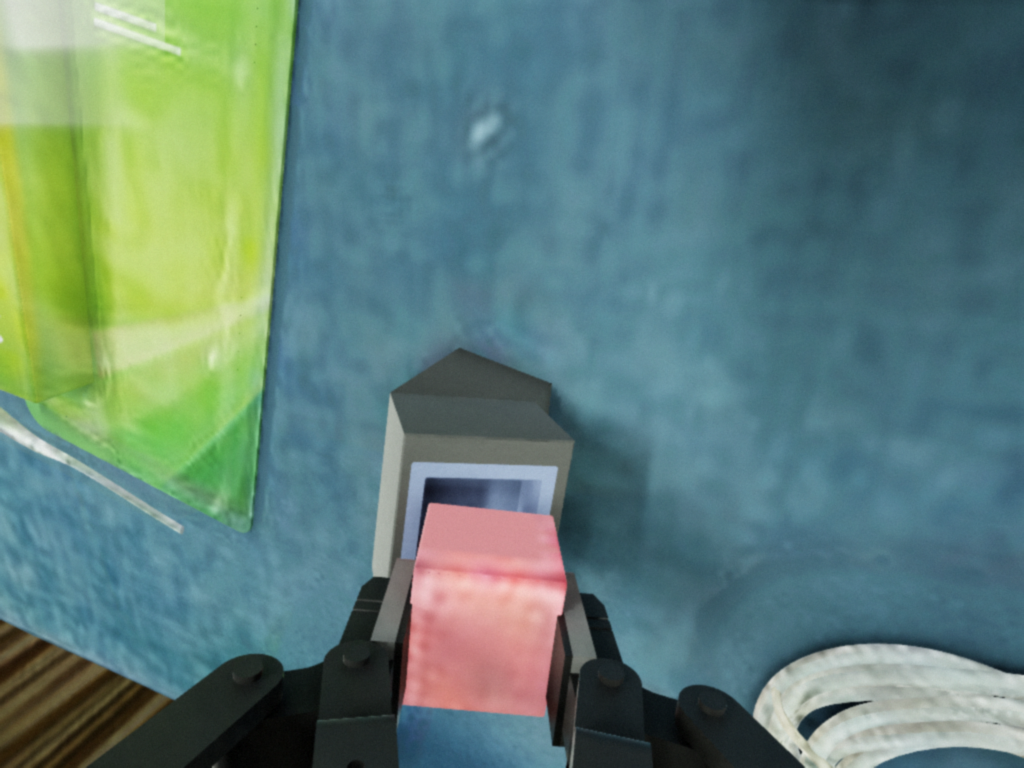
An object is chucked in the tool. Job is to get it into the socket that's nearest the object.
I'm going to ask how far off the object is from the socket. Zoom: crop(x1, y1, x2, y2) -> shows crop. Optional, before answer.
crop(310, 430, 590, 710)
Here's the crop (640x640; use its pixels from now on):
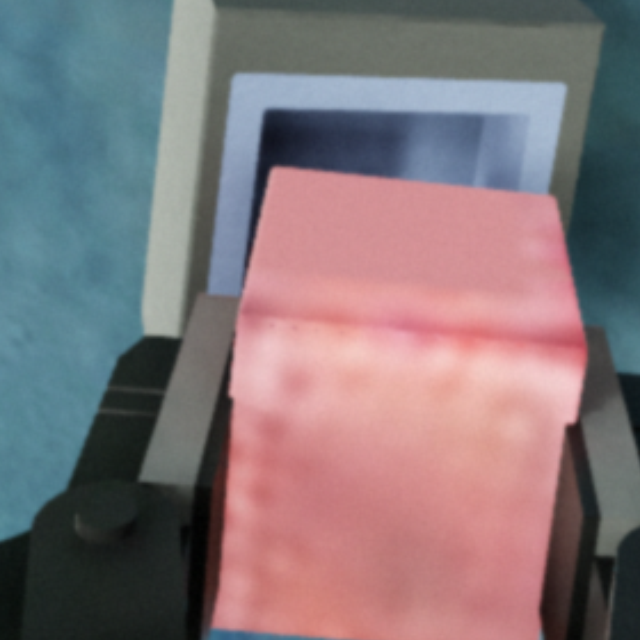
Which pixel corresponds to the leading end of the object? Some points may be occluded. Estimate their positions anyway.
(397, 313)
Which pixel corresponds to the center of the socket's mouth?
(381, 242)
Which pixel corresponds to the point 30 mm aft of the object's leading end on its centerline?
(393, 468)
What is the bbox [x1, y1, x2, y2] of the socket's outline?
[231, 108, 531, 372]
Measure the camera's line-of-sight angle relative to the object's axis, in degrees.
31°
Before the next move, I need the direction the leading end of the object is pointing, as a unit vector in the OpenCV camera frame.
[-0.03, -0.25, 0.97]
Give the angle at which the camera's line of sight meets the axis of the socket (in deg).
32°
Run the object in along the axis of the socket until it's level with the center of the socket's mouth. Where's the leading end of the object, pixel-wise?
(372, 257)
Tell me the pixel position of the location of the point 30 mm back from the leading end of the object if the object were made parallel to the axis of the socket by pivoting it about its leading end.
(465, 470)
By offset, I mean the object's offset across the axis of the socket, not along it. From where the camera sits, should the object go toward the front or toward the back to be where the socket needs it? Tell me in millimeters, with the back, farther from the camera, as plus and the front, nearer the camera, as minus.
-1.4 mm
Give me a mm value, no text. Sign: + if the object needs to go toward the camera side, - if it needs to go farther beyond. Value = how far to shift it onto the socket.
1.4
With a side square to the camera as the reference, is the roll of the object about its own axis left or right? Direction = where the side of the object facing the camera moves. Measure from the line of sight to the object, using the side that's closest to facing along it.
right
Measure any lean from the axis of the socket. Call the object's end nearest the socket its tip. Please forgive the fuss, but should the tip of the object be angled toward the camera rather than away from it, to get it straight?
Yes
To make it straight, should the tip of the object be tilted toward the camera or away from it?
The tip should be tilted 7° toward the camera.
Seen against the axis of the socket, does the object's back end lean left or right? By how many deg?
left, 13°
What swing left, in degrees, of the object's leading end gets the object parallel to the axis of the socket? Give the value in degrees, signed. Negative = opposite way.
13
